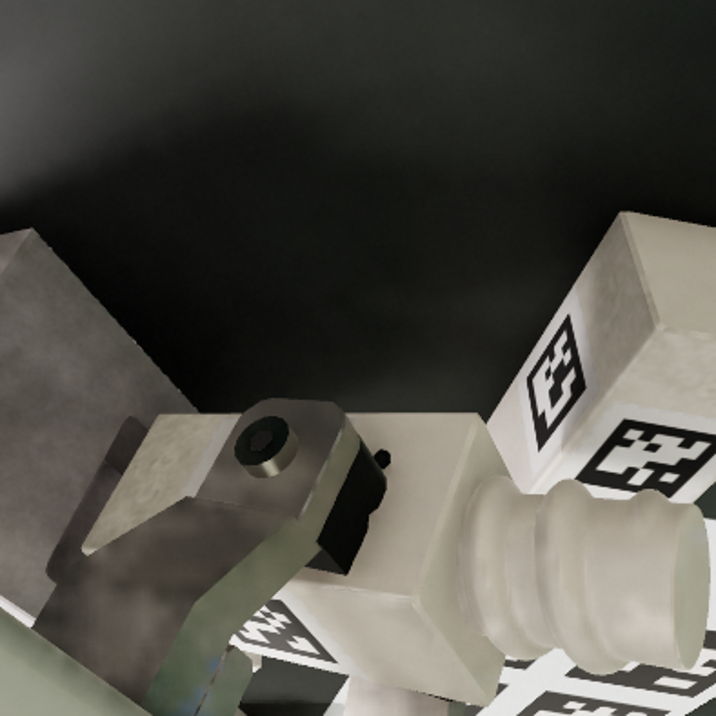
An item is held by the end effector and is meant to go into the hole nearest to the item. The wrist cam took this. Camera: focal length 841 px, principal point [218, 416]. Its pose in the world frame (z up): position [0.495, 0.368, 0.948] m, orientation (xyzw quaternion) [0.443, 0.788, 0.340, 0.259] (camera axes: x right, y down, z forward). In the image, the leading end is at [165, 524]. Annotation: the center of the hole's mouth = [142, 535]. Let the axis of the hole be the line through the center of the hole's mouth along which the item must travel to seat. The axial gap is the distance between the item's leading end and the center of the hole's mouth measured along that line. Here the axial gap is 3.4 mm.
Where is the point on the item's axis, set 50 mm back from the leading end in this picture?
[405, 552]

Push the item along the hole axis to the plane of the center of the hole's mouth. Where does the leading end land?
[152, 522]

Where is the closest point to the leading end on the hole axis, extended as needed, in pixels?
[155, 537]

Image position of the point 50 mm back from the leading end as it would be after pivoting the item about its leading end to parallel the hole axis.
[406, 557]

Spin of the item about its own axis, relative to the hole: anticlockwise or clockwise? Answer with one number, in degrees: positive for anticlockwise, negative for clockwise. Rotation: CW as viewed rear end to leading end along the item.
-3.6

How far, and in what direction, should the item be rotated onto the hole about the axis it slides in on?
3.6 degrees counterclockwise

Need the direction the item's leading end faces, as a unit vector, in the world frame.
[0.82, -0.46, -0.33]

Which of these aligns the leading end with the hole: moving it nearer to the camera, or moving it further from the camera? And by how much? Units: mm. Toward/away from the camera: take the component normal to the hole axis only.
nearer, 2.0 mm

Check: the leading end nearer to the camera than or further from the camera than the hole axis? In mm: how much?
further, 2.0 mm

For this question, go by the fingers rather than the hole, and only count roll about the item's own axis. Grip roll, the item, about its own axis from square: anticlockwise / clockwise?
clockwise

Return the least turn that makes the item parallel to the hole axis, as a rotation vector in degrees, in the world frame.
[0, 1, -1]

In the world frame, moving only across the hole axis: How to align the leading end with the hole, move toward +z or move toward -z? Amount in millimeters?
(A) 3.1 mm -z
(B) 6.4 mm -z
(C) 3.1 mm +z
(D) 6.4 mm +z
C

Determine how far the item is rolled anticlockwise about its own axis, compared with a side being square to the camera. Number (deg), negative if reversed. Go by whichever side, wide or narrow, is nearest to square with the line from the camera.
-29.4

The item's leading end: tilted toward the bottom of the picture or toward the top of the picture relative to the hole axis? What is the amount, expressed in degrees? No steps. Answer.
down, 0.8 deg

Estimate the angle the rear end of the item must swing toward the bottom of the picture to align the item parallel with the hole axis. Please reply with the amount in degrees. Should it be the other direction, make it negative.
0.8
